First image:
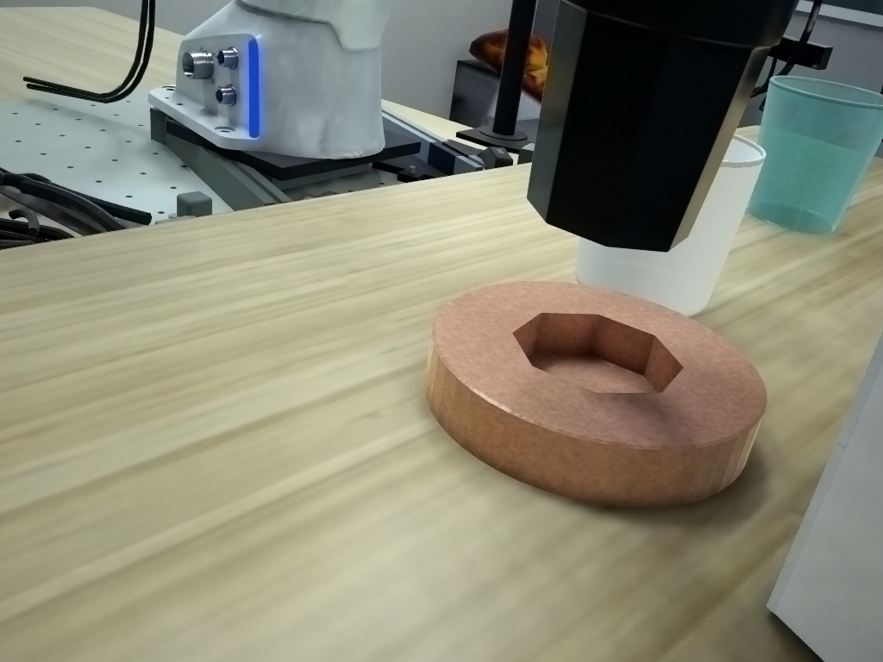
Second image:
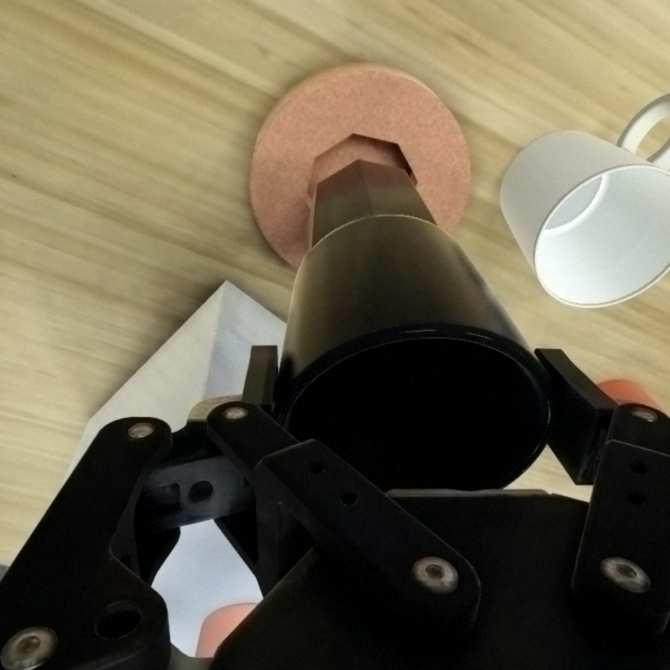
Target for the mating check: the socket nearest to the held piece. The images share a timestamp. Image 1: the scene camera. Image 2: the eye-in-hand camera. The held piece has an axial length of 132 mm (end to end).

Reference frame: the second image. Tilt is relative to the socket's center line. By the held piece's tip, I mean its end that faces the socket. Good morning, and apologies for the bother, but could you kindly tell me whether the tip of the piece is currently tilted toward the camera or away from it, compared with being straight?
Toward
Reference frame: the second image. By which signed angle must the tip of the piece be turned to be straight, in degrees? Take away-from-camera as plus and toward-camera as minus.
+3°
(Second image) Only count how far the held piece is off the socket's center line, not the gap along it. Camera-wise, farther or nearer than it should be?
Nearer
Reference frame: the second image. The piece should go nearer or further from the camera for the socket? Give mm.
Further, 7.8 mm.
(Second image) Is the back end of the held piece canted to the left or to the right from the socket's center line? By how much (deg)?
left, 1°
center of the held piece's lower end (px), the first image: [606, 218]
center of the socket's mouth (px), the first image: [597, 349]
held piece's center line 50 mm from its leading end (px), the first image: [652, 63]
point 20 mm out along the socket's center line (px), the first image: [610, 299]
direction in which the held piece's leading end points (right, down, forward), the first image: [-0.18, 0.86, 0.47]
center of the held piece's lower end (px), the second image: [365, 215]
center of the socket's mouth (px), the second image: [361, 191]
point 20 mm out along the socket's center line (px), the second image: [364, 205]
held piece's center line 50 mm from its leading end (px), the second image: [378, 275]
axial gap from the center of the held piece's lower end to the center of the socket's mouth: 48.6 mm
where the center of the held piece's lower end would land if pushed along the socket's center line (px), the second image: [355, 177]
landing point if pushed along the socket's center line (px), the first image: [575, 347]
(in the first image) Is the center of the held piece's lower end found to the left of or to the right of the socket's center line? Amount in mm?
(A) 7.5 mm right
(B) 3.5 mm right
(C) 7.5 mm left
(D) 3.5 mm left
C
